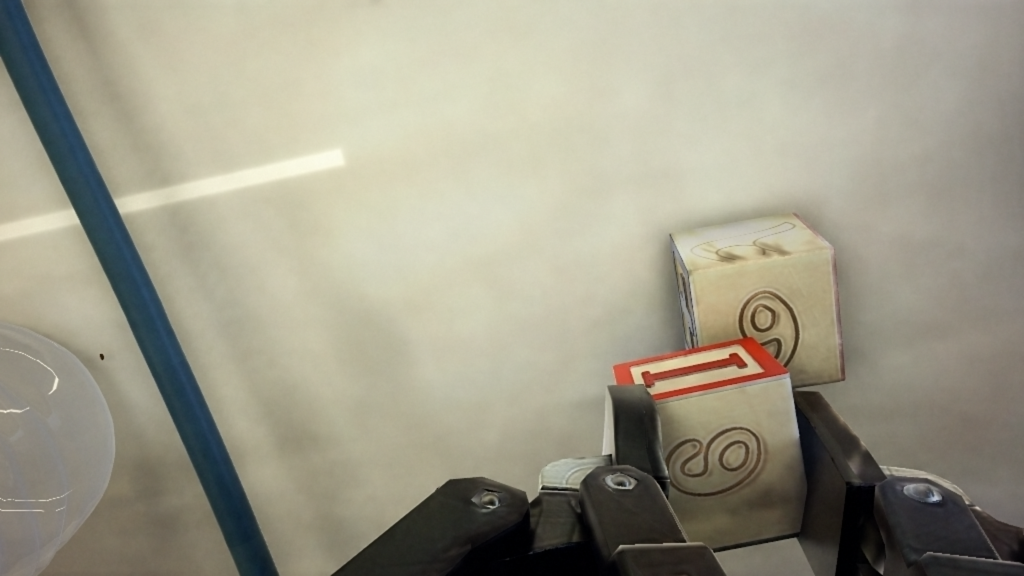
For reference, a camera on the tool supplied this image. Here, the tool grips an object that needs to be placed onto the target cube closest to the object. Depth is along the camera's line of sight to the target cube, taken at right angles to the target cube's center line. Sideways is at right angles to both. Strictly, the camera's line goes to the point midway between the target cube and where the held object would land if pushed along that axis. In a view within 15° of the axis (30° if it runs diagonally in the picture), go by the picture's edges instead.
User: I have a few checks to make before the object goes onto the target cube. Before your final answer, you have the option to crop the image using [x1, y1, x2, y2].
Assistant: [540, 136, 980, 576]
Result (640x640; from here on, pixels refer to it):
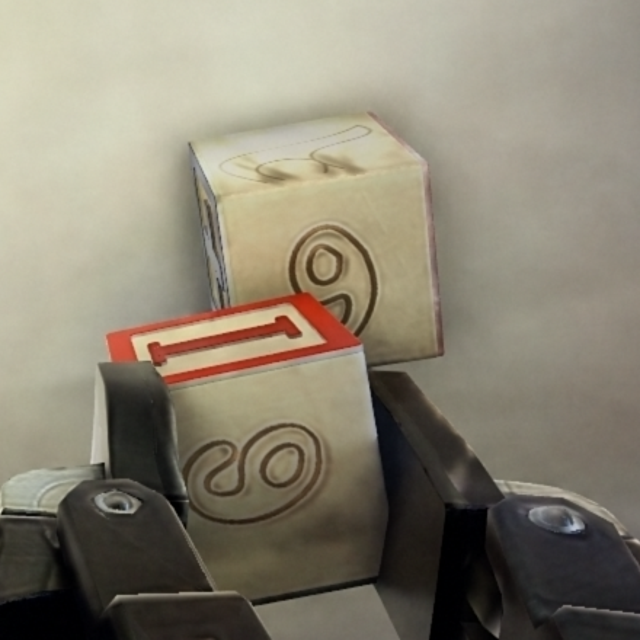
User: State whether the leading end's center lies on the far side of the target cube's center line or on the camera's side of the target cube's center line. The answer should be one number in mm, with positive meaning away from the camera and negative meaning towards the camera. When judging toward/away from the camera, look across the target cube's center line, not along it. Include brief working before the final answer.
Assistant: Leading end at (223, 412), target cube at (332, 279)
Gap along the axis ≈ 5.6 mm
Pushed straight on, it lands at (217, 395)
Its miss has a component of 57.9 px away from the camera
Scale that way ≈ 6.24 px/mm
Offset = 57.9 / 6.24 = 9.3 mm
So: +9.3
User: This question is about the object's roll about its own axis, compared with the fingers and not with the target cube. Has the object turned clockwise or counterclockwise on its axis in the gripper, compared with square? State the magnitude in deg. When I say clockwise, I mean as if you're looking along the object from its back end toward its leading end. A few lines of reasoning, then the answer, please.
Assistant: Across its leading end, its midline runs from (123, 430) to (325, 393)
Square in the fingers, that would run from (121, 408) to (326, 415)
So it's rolled about 13° counterclockwise
So: 13° counterclockwise
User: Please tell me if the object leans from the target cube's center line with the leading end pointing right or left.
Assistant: left
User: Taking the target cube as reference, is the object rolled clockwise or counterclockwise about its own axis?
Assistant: counterclockwise
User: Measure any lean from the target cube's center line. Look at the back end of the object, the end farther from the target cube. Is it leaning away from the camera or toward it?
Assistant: Toward it
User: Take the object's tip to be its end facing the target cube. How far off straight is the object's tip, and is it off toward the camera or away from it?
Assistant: 7°, away from the camera
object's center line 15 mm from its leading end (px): (243, 447)
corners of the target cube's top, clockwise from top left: (213, 196), (431, 160), (446, 359), (239, 389)
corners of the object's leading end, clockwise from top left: (103, 330), (308, 291), (342, 493), (142, 528)
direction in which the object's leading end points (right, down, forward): [0.04, -0.16, 0.99]
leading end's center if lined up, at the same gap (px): (341, 293)
